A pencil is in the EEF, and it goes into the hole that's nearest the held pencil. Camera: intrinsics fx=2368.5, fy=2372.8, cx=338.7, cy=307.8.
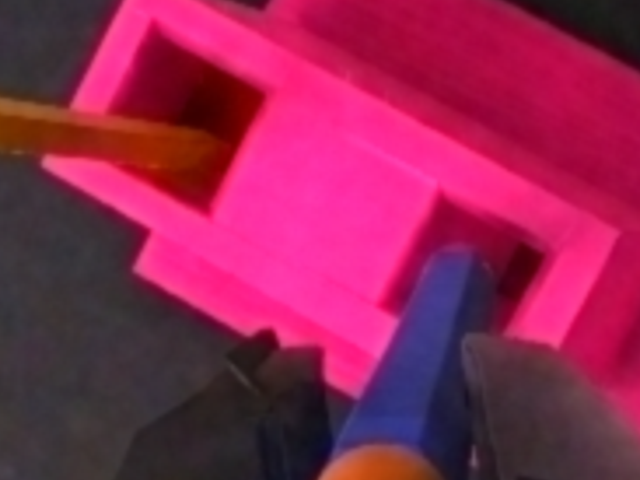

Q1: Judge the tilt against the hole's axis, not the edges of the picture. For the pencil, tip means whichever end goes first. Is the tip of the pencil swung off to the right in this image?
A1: No.
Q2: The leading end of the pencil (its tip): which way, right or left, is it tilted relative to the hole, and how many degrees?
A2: Left, 9°
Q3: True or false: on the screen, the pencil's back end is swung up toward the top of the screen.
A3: False
